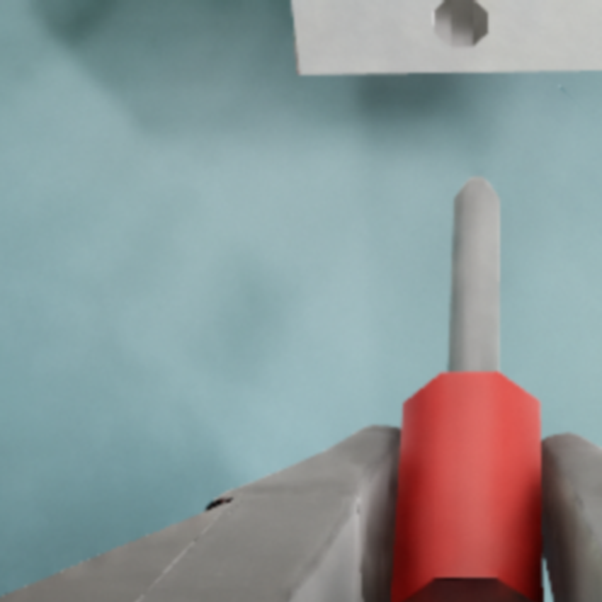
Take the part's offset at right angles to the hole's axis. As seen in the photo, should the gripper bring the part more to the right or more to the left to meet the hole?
It should bring it more to the left.

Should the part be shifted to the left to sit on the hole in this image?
Yes

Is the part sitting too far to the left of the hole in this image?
No

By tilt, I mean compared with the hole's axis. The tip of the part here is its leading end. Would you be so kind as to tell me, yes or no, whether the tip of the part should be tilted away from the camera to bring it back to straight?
Yes

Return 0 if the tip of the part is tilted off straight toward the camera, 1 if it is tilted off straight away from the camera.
0

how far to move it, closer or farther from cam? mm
closer, 8 mm
